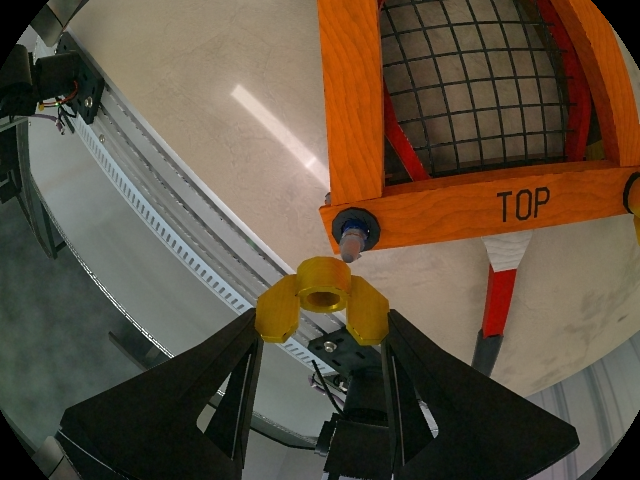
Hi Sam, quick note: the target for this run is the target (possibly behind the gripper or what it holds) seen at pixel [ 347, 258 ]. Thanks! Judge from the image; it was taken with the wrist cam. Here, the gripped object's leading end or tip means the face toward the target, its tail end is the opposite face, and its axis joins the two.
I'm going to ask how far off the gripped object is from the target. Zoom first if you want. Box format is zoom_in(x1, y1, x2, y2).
zoom_in(240, 230, 370, 360)
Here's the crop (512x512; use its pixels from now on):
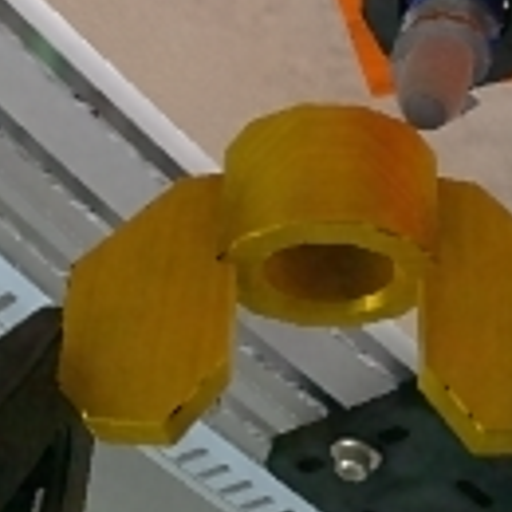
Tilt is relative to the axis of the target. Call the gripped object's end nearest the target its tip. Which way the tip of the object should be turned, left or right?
It should be turned to the right.
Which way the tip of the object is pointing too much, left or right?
It points too much to the left.
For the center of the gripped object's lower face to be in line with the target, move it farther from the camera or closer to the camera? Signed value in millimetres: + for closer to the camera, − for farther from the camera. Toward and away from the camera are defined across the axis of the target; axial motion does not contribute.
3
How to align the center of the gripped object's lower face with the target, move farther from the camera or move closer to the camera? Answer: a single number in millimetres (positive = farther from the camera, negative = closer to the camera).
-3
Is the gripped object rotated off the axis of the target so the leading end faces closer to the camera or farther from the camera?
closer
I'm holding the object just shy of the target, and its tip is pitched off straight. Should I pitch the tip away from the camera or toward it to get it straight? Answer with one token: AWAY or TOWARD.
AWAY
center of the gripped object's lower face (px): [330, 164]
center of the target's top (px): [424, 113]
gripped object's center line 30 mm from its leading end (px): [323, 434]
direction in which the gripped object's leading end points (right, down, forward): [0.03, -0.74, 0.67]
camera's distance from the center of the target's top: 11.1 cm
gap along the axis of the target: 11 mm
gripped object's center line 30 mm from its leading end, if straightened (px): [240, 381]
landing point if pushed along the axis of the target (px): [353, 108]
